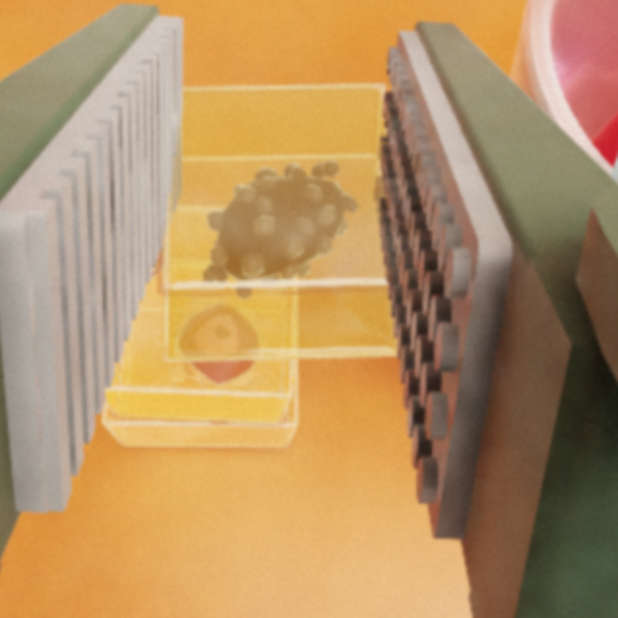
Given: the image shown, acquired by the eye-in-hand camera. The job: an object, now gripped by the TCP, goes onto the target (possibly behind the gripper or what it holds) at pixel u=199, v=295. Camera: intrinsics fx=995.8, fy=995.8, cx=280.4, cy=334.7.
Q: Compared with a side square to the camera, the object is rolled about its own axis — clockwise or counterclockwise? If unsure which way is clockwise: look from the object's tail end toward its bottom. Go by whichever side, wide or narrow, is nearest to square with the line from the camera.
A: counterclockwise

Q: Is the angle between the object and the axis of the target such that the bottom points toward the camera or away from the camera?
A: toward

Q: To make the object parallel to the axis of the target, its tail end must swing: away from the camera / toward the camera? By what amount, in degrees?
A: toward, 4.4 degrees

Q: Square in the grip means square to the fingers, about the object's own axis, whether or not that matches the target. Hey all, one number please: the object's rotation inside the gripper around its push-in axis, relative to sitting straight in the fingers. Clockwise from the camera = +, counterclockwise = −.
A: -5.7°

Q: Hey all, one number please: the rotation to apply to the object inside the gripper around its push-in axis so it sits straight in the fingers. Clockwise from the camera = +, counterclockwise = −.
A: 5.7°

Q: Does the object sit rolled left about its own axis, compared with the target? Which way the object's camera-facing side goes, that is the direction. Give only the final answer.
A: no

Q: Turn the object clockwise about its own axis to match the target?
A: yes

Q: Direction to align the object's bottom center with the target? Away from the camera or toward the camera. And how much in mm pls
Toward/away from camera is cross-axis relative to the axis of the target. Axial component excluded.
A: away, 5.1 mm

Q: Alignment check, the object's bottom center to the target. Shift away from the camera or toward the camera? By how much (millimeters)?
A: away, 5.1 mm

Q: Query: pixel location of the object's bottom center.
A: (278, 253)

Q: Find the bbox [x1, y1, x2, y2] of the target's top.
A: [88, 201, 300, 398]

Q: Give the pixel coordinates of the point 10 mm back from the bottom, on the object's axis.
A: (279, 207)

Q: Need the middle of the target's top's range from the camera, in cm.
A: 15.1 cm

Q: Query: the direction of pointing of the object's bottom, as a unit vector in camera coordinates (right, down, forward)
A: [-0.02, 0.48, 0.88]

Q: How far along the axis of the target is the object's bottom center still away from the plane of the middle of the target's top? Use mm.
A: 21.2 mm

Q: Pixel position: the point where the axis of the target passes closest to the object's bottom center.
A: (190, 223)

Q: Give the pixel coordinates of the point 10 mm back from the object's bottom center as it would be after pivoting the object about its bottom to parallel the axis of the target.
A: (279, 212)
